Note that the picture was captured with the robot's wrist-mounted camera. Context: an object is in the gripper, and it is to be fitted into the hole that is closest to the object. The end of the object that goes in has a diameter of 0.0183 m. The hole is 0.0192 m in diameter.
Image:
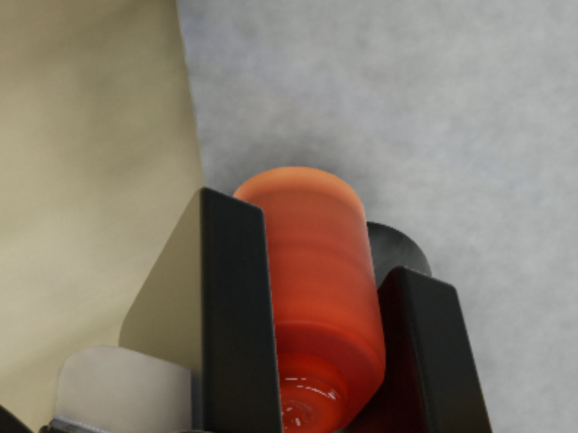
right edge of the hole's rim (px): (431, 273)
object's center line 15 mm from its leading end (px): (293, 314)
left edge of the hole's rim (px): (274, 307)
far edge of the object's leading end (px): (308, 264)
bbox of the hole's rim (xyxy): [272, 221, 432, 356]
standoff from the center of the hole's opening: 2.2 mm
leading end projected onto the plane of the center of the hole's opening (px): (293, 206)
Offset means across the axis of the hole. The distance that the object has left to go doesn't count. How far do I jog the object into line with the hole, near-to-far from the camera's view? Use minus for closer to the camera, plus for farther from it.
+13.1 mm
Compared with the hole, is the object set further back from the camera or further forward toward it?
Further forward
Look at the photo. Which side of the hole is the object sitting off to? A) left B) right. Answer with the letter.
A
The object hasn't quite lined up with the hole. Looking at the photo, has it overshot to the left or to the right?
It has overshot to the left.
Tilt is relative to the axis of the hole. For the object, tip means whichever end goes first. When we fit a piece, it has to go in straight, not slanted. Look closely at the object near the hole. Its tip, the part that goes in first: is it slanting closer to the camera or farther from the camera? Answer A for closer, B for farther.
A
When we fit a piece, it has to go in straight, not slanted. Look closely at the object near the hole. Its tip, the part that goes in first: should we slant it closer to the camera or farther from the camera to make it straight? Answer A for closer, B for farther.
B
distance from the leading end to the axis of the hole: 13.9 mm
